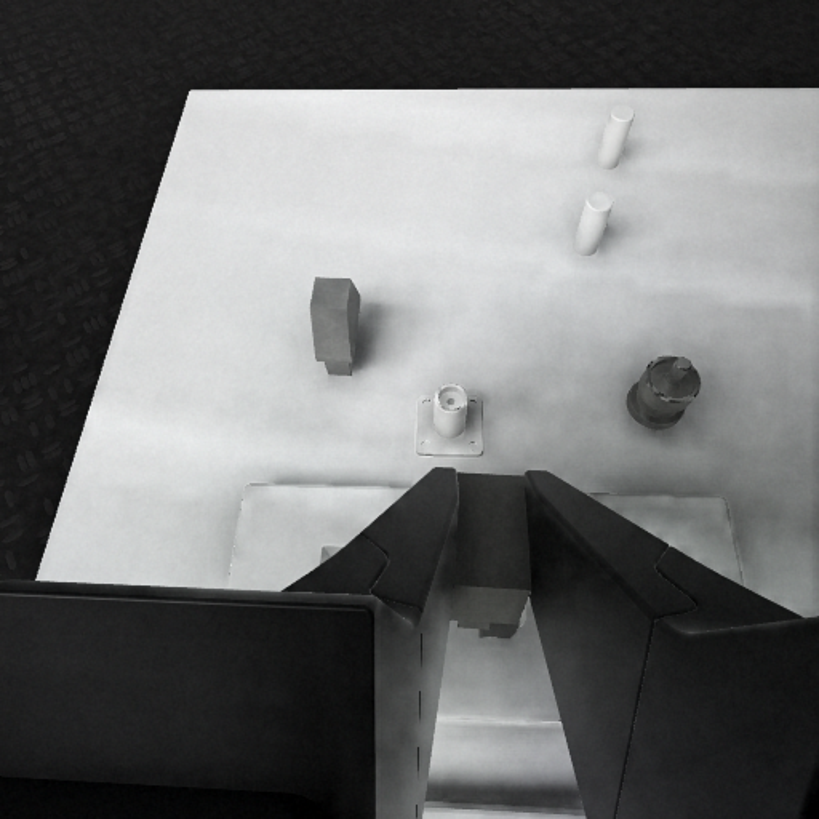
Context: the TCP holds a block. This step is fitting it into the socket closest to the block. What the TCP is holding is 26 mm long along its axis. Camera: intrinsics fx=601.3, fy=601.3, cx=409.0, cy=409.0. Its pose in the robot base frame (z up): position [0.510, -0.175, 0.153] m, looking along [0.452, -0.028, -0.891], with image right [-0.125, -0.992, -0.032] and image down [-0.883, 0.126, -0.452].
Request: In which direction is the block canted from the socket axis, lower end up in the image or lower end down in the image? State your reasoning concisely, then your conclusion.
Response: Lower end at (478, 587)
20 mm back along its center line: (487, 543)
If it were straight, that would be at (487, 565)
The difference has a component of 22.4 px up in the image
At about 5.8 px/mm, that's 22.4 / 5.8 = 3.9 mm
Its top leans asin(3.9 / 20) = 11° that way, so its lower end points down in the image
Final answer: Down
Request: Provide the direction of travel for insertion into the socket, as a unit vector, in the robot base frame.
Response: [0.00, 0.00, -1.00]
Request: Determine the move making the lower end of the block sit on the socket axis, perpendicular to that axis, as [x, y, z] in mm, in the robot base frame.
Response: [0.6, -6.3, 0.0]
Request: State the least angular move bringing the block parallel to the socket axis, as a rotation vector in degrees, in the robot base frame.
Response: [-3, -11, 0]
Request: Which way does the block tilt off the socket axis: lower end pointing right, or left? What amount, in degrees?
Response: Left, 1°
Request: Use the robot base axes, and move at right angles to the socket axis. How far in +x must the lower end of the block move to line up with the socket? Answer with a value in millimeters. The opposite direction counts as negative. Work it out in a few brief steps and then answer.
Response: Move right ≈ 6.2 mm, along [-0.13, -0.99, 0.00]
Move down in the image ≈ -1.4 mm, along [-0.99, 0.13, 0.00]
x: 6.2 × -0.13 + -1.4 × -0.99 = 0.6 mm
Final answer: 0.6
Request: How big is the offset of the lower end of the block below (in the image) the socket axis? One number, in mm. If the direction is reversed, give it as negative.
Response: 1.4
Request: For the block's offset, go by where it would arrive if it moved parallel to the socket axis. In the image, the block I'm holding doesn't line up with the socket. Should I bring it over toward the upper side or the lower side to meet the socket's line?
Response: upper
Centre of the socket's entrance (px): (501, 593)
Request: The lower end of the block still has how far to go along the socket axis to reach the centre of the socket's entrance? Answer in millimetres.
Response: Unclear from nearly end-on: about 3 to 18 mm. A look from the side would help.
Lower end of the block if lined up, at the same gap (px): (509, 580)
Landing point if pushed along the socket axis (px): (474, 600)
